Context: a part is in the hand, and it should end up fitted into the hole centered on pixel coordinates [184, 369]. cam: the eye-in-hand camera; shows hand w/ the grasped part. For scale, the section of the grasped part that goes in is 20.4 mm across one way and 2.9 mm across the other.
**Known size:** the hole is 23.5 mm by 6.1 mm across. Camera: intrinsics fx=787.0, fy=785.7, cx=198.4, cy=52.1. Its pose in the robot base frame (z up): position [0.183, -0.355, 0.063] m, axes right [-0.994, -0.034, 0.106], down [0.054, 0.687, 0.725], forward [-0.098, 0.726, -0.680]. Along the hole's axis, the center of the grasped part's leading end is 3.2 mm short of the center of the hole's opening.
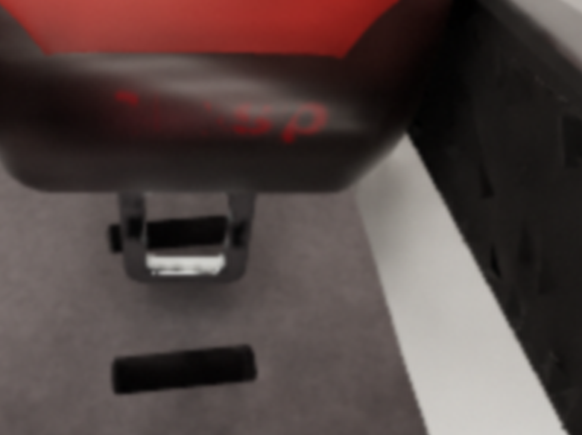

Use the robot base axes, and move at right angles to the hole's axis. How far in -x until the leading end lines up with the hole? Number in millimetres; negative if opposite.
-1.4
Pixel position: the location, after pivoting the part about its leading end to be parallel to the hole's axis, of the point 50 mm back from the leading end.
(193, 89)
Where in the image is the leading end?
(184, 277)
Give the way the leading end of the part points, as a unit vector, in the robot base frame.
[-0.01, 1.00, -0.01]
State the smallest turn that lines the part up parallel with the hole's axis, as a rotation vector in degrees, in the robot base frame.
[0, 0, -1]
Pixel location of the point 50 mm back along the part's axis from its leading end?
(189, 91)
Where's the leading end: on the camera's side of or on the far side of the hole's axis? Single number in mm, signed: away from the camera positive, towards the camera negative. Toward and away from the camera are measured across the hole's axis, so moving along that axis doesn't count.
14.5
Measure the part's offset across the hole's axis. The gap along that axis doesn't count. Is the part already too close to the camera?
No
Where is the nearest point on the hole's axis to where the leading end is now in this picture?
(184, 361)
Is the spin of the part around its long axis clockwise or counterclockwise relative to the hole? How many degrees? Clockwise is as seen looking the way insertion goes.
Clockwise, 6°
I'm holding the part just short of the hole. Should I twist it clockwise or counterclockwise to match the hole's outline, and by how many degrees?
Counterclockwise, 6 degrees.
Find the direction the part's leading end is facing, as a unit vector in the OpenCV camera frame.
[-0.03, 0.68, 0.73]
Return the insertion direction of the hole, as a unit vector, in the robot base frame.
[0.00, 1.00, 0.00]
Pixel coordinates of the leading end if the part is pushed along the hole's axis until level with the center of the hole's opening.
(184, 286)
